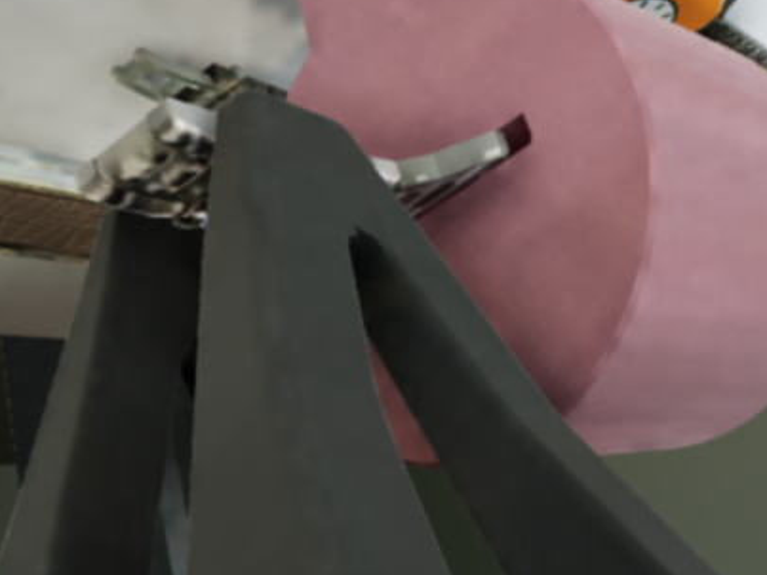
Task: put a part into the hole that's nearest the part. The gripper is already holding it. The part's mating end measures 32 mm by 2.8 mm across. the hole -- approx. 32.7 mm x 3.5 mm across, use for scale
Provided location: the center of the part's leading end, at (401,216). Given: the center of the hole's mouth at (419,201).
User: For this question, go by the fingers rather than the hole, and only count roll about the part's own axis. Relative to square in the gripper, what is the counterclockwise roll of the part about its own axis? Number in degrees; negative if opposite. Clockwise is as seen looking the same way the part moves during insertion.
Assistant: 0
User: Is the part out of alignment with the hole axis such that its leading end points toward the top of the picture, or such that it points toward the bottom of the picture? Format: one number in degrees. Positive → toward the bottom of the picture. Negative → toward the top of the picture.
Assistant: 0
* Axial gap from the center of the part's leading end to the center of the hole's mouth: 3 mm
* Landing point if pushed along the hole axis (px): (416,218)
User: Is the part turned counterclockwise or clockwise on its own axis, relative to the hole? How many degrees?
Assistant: Clockwise, 1°
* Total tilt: 1°
